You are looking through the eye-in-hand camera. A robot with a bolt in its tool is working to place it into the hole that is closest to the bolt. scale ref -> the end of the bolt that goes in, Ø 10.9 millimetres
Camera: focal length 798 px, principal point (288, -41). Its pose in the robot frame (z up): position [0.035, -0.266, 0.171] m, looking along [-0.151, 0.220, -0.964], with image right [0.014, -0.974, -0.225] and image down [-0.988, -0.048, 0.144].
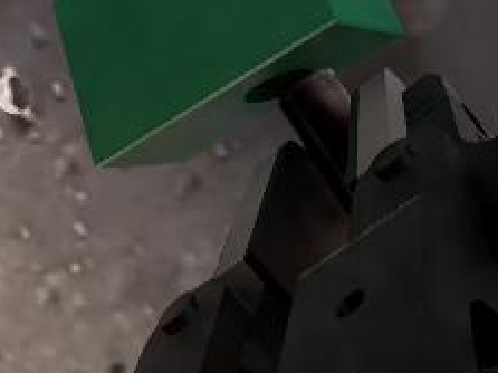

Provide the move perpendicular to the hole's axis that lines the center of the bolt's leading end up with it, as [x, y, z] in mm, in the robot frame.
[-1.3, 3.4, 1.3]

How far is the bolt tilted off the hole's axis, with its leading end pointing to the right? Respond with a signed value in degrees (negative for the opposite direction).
-12

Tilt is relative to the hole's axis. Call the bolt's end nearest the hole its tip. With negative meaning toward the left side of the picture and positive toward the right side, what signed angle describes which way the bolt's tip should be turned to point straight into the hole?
+12°

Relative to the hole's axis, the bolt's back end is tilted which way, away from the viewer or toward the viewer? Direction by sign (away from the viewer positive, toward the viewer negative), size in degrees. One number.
-2

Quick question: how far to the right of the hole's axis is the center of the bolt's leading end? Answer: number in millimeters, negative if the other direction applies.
4

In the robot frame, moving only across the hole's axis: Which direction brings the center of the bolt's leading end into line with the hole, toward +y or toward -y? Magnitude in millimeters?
3 mm +y

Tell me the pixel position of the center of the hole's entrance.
(279, 86)

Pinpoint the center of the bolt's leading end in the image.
(305, 88)

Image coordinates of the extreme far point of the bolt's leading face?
(308, 97)

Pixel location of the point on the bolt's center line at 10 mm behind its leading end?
(338, 137)

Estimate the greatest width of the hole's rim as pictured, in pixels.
75

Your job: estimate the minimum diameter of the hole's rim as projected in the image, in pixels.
21

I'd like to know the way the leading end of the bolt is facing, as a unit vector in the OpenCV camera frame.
[-0.53, -0.73, 0.43]

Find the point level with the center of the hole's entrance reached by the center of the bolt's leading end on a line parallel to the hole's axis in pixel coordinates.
(301, 78)

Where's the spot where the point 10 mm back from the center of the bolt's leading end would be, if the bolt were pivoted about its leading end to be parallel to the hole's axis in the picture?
(326, 144)
